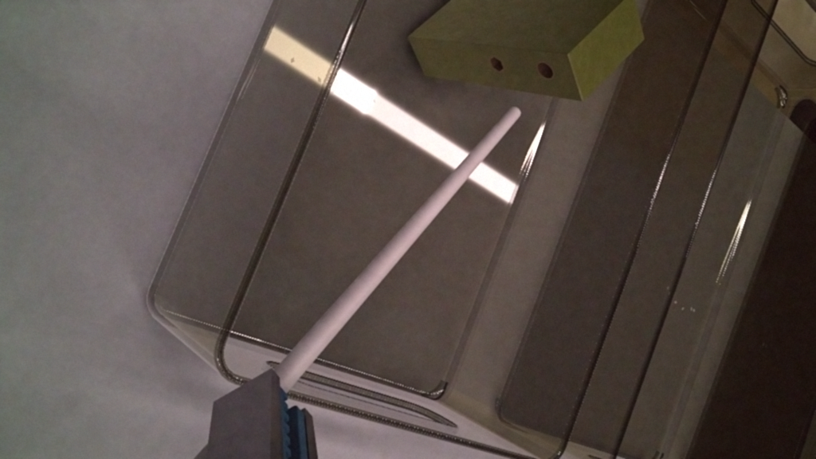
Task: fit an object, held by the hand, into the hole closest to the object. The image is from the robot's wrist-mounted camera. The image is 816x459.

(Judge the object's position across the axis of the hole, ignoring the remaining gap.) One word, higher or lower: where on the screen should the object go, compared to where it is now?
higher
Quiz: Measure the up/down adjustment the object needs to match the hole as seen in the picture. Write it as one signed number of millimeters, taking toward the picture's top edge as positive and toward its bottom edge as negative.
+3 mm
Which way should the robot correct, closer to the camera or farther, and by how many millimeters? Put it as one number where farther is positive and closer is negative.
+2 mm
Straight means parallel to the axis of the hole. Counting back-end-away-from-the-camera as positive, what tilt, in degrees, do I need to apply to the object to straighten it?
9 degrees
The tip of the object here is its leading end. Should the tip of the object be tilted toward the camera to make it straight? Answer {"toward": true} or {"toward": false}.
{"toward": true}
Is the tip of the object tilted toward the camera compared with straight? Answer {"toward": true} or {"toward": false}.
{"toward": false}
